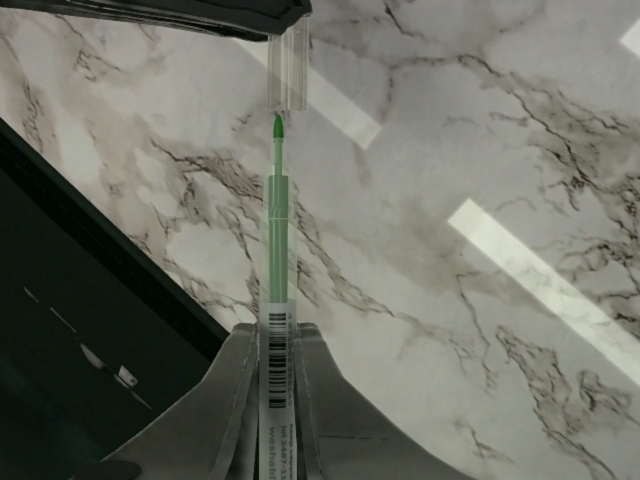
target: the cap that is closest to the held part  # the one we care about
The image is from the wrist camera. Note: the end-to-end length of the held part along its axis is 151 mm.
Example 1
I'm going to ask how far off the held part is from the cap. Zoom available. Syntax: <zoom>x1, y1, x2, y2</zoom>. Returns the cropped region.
<zoom>220, 100, 330, 210</zoom>
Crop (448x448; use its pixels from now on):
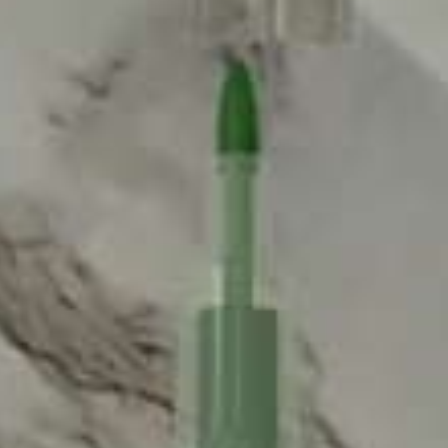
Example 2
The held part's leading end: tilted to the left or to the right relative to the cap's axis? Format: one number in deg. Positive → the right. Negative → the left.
-1
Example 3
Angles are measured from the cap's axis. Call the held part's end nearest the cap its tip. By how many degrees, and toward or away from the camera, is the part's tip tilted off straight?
10 degrees, away from the camera.
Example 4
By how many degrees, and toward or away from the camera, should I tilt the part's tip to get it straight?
10 degrees, toward the camera.
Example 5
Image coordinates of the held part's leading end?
[238, 58]
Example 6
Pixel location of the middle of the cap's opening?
[271, 42]
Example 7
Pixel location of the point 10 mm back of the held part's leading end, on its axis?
[238, 216]
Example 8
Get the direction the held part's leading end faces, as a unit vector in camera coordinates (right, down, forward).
[0.00, -1.00, -0.03]
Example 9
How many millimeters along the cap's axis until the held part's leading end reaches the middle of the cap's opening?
1 mm
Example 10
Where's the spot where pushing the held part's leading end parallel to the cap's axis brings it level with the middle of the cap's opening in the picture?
[238, 41]
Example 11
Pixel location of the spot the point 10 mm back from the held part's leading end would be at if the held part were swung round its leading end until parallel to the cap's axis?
[236, 217]
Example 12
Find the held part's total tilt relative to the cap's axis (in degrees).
11°
